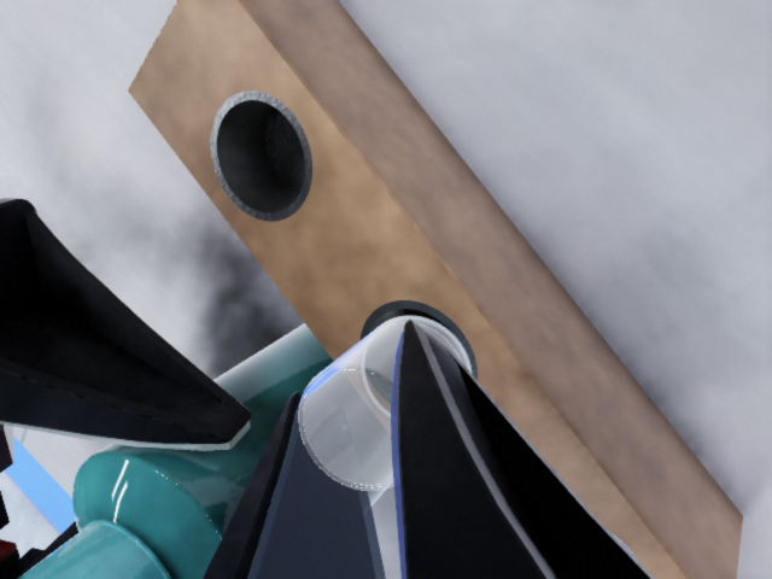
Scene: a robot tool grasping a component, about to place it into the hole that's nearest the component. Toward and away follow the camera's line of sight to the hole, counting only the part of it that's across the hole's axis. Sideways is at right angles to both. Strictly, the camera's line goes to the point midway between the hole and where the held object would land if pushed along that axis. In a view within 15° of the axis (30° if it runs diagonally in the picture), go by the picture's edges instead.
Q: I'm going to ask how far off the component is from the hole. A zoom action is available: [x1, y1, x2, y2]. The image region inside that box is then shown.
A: [250, 200, 590, 540]
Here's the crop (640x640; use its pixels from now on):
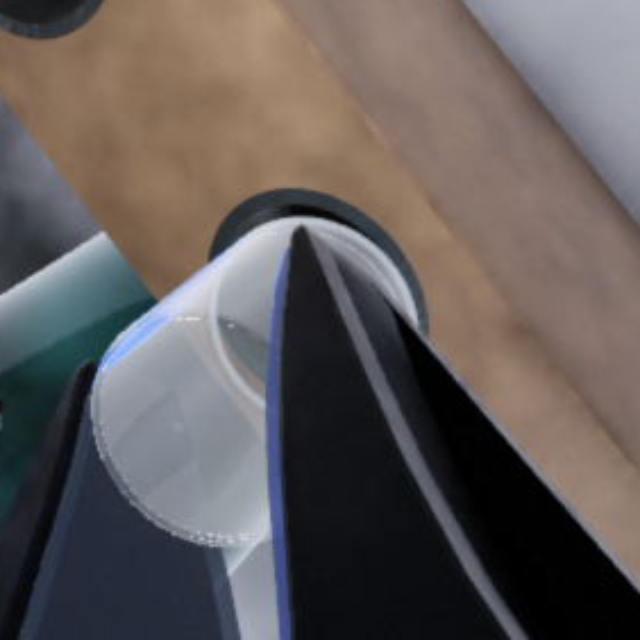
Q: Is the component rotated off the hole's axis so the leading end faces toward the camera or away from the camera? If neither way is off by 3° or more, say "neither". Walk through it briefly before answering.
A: Leading end at (311, 323)
20 mm back along its center line: (226, 406)
If it were straight, that would be at (196, 433)
The difference has a component of 36.2 px toward the camera
At about 8.87 px/mm, that's 36.2 / 8.87 = 4.1 mm
Its back end leans asin(4.1 / 20) = 12° that way, so its leading end points away from the camera
Answer: Away
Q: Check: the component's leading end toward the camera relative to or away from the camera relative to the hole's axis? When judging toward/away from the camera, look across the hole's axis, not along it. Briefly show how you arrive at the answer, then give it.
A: Leading end at (311, 323), hole at (312, 304)
Gap along the axis ≈ 8.3 mm
Pushed straight in, it lands at (350, 286)
Its miss has a component of 39.5 px toward the camera
Scale that way ≈ 7.89 px/mm
Offset = 39.5 / 7.89 = 5.0 mm
Answer: Toward
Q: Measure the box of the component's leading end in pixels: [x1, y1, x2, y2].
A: [210, 216, 419, 426]
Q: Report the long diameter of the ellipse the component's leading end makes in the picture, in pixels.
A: 222 px
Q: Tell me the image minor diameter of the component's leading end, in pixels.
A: 195 px
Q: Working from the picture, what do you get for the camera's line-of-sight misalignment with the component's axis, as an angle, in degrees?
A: 28°
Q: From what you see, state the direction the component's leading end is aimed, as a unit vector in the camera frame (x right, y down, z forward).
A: [0.37, -0.22, 0.90]
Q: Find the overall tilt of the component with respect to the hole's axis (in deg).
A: 12°
